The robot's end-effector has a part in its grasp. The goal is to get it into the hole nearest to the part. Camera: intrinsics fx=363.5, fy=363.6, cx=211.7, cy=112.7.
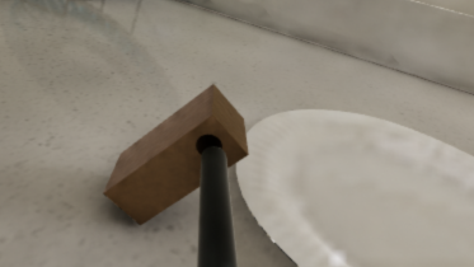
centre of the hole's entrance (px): (209, 146)
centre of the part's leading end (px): (213, 157)
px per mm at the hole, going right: 2.4
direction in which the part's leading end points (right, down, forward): [0.00, -0.34, 0.94]
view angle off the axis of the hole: 31.5 degrees
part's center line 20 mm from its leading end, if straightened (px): (213, 190)
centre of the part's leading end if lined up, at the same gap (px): (208, 158)
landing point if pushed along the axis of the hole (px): (214, 144)

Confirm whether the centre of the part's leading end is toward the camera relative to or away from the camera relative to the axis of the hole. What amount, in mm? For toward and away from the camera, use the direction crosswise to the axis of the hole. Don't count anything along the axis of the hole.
0.7 mm toward

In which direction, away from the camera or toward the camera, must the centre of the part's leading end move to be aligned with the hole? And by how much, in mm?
0.7 mm away

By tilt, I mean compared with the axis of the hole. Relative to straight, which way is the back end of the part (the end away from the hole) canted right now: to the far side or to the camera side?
Camera side

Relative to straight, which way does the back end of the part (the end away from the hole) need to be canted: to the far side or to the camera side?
Far side

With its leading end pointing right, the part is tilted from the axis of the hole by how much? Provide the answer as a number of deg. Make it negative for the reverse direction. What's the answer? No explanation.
-0.8

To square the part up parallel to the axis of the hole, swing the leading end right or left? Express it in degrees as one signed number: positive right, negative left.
0.8
